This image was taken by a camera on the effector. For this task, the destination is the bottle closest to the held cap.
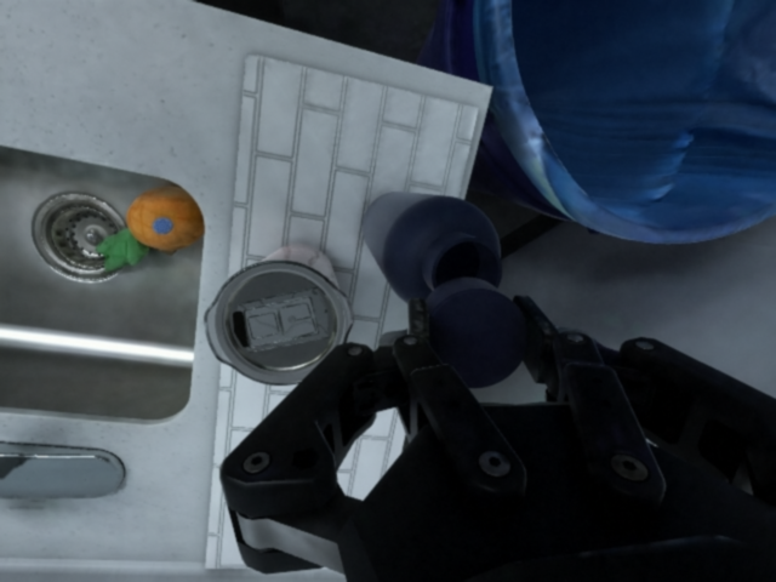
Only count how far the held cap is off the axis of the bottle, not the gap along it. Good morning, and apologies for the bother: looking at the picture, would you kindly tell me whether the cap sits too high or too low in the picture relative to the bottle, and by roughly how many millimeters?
Too low, by 19 mm
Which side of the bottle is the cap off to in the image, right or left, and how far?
Left, 6 mm
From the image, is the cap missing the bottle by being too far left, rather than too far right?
Yes
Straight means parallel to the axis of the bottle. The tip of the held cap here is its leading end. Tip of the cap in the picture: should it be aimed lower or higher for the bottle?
higher
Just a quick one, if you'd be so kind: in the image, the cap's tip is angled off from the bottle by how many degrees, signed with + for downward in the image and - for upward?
+3°
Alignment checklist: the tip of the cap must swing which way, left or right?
left
